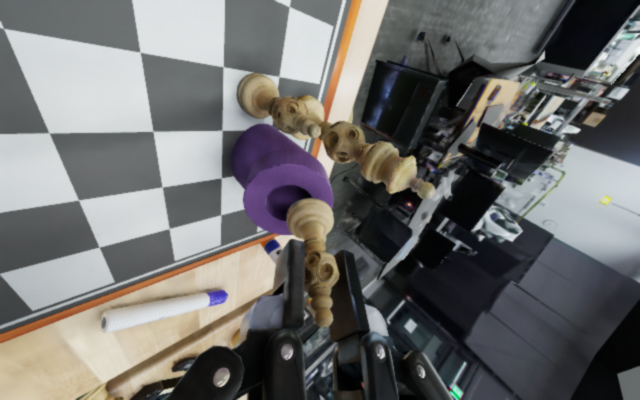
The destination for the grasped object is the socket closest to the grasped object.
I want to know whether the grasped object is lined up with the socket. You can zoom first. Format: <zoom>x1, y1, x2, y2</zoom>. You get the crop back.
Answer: <zoom>210, 180, 430, 400</zoom>
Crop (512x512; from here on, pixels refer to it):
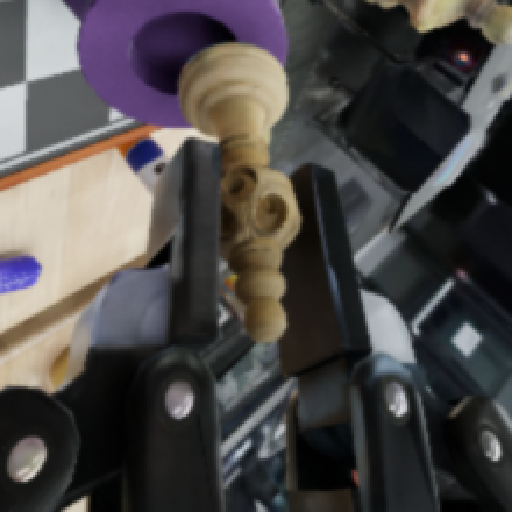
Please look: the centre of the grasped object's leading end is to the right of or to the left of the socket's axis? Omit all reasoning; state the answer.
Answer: right
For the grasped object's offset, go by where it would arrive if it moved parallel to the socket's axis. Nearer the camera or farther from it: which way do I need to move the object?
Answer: Nearer the camera.
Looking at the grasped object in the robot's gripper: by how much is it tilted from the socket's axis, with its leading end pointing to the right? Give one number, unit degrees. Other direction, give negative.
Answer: 0.5
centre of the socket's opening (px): x=185, y=56
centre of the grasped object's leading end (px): x=232, y=81
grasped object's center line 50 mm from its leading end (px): x=251, y=242
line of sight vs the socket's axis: 37.8 deg
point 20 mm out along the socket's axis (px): x=186, y=104
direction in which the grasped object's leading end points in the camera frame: [-0.11, -0.58, 0.81]
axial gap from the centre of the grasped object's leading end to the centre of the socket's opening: 10.2 mm
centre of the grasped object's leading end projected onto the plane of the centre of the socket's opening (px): x=229, y=58
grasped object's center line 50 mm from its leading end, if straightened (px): x=253, y=245
